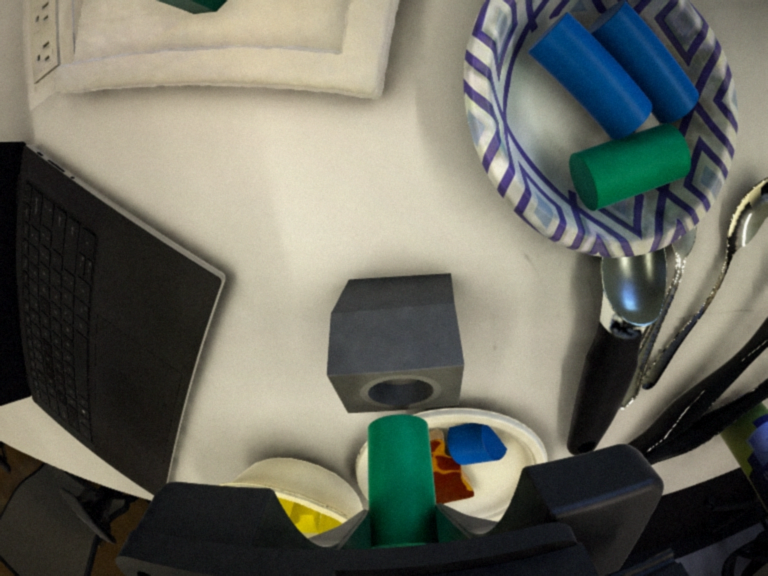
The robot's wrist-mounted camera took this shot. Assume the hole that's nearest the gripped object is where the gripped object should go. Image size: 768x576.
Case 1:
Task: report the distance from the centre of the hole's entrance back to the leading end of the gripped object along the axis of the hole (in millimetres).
13.9 mm
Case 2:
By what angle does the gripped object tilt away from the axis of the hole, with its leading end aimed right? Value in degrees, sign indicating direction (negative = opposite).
-1
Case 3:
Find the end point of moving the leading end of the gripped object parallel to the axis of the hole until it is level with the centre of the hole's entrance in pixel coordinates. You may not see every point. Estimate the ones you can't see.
[396, 401]
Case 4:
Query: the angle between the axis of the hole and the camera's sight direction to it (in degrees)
66°
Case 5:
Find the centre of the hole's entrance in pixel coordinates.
[400, 392]
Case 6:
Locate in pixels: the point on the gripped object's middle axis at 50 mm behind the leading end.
[403, 528]
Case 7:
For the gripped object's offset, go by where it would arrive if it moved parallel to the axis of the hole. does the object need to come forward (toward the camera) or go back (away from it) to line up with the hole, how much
forward, 10.8 mm
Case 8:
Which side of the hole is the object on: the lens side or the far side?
the far side
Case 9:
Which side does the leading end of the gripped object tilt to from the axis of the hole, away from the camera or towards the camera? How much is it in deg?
away, 7°
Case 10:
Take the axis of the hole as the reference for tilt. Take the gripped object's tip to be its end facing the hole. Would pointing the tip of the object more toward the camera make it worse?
No
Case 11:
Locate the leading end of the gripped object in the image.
[397, 427]
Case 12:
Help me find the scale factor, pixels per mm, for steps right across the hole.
2.1
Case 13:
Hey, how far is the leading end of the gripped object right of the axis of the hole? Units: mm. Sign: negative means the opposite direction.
-2.2
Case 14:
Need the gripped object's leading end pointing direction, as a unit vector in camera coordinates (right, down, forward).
[-0.03, -0.69, 0.73]
